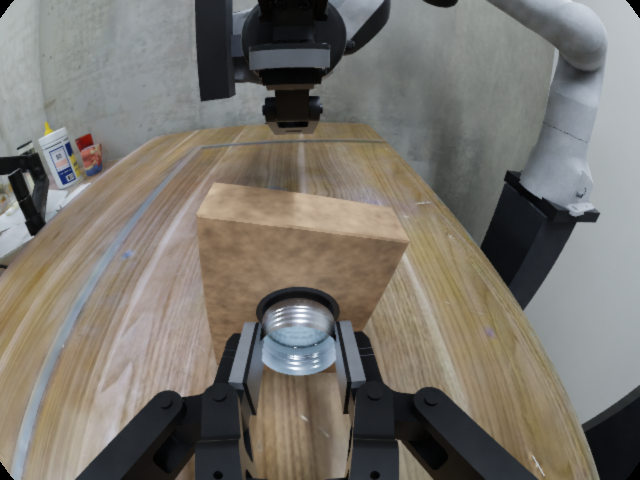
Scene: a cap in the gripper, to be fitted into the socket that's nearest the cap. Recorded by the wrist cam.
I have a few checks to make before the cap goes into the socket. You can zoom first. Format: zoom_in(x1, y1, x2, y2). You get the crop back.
zoom_in(230, 270, 360, 400)
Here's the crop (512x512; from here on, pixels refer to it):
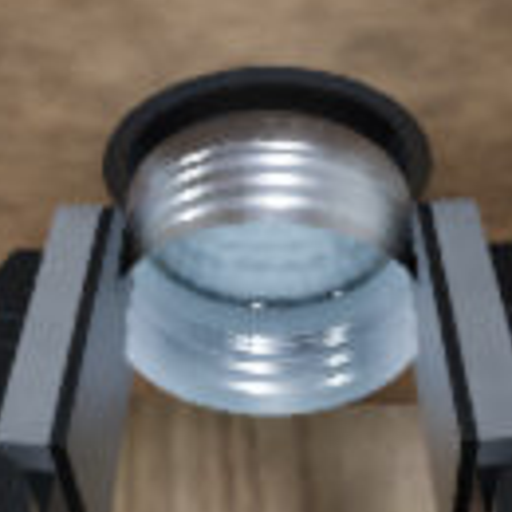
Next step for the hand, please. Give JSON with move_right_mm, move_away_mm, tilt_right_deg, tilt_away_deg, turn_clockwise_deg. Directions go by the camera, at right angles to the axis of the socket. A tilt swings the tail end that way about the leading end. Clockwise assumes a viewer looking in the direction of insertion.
{"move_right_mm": 0.0, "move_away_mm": -0.1, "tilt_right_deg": 1, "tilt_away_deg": 9, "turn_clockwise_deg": 0}
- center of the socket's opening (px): [267, 178]
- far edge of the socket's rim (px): [270, 255]
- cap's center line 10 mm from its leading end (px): [269, 273]
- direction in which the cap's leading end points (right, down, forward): [-0.06, -0.46, 0.88]
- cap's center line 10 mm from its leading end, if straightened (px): [271, 281]
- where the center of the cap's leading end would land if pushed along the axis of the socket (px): [267, 178]
